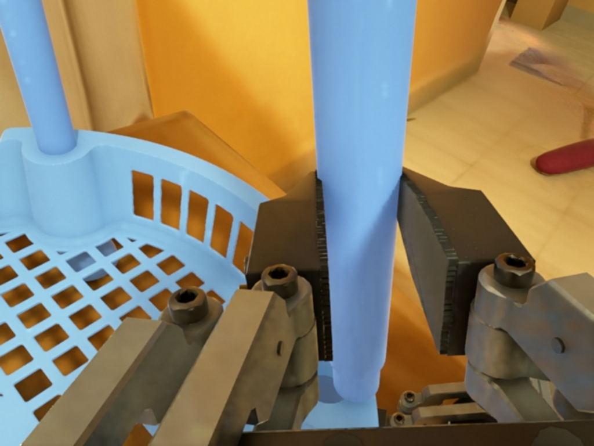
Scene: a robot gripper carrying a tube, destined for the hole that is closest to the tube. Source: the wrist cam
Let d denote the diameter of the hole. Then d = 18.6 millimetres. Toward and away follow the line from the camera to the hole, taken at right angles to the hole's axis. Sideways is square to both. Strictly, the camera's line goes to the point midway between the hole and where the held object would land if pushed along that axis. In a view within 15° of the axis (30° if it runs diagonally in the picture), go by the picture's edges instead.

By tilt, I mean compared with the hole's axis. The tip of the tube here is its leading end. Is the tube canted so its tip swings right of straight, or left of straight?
Right
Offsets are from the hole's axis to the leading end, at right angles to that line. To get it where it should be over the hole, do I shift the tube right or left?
left
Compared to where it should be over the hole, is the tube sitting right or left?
right
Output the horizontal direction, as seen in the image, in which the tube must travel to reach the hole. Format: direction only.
left
